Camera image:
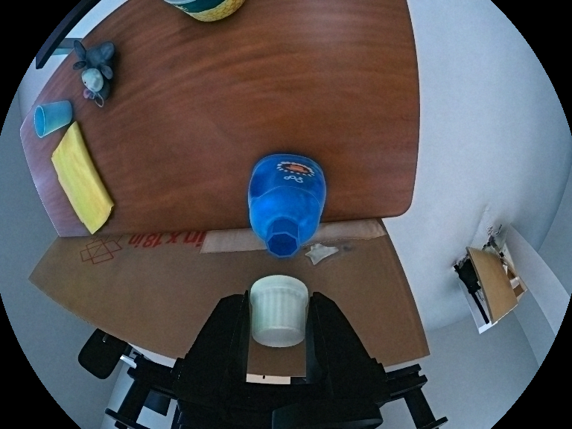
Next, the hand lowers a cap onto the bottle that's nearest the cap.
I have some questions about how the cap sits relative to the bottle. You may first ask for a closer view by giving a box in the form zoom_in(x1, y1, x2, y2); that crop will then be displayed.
zoom_in(170, 220, 360, 410)
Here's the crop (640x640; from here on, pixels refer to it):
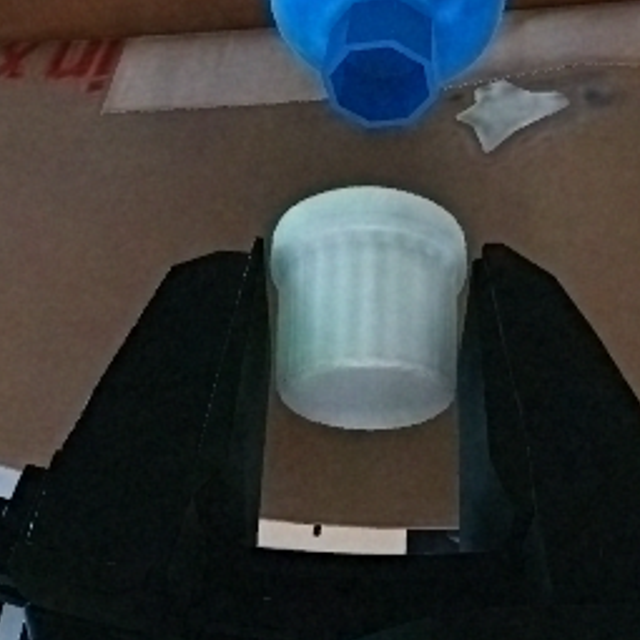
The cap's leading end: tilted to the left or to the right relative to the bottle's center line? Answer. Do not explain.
left
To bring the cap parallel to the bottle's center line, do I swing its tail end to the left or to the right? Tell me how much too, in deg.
4° left
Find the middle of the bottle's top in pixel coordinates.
(379,85)
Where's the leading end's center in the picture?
(369,243)
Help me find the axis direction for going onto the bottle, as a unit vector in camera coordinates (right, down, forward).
[0.05, -0.53, 0.85]
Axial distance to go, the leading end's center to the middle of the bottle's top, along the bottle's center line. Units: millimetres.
34.2 mm
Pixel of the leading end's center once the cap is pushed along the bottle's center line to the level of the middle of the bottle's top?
(384,83)
